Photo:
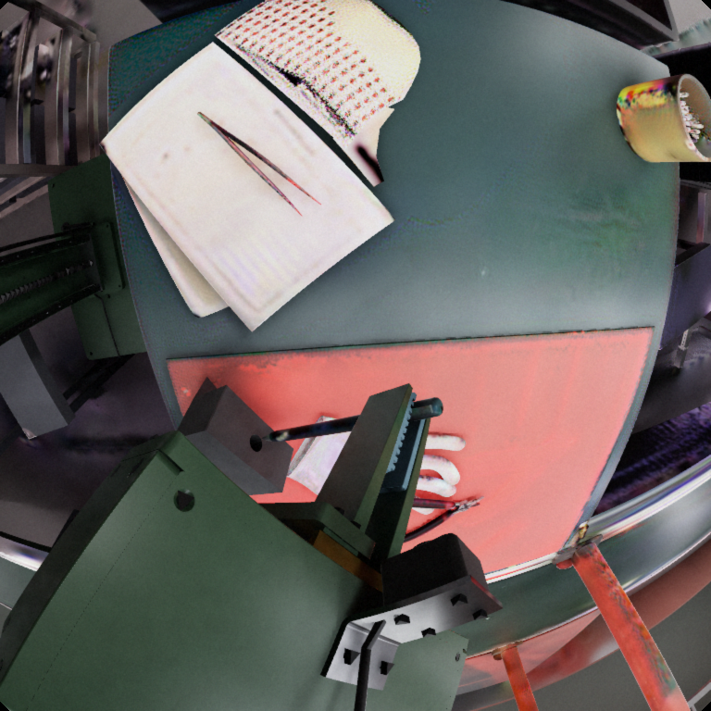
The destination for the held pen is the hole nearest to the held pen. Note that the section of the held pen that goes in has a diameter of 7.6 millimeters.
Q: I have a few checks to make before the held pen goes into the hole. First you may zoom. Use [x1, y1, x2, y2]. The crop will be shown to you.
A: [240, 390, 340, 490]
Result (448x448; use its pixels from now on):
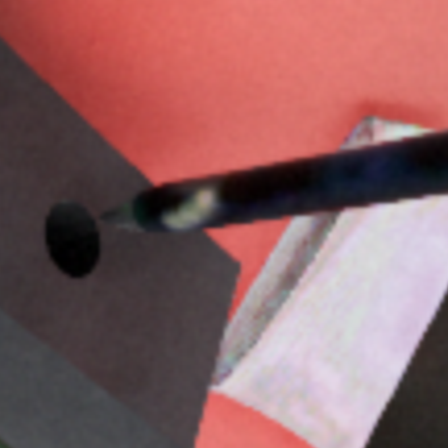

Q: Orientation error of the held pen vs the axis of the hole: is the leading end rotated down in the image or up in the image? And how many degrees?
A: up, 3°

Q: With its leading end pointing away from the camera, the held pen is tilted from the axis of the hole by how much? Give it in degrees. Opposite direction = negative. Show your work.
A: If it were straight, the held pen would be seen about 48° from end-on
It's seen about 33° from end-on
Its back end leans 48 - 33 = 15° towards the camera, so its leading end points away from the camera
Final answer: 15

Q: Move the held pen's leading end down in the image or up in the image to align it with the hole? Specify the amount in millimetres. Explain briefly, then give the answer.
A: Leading end at [103, 218], hole at [73, 238]
Gap along the axis ≈ 4.8 mm
Pushed straight in, it lands at [82, 222]
Its miss has a component of 13.5 px up in the image
Scale that way ≈ 6.13 px/mm
Offset = 13.5 / 6.13 = 2.2 mm
Final answer: down, 2.2 mm
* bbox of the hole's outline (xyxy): [45, 200, 100, 277]
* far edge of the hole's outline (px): [99, 232]
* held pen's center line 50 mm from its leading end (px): [300, 187]
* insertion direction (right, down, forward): [-0.87, 0.30, 0.40]
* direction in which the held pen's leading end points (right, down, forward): [-0.74, 0.26, 0.62]
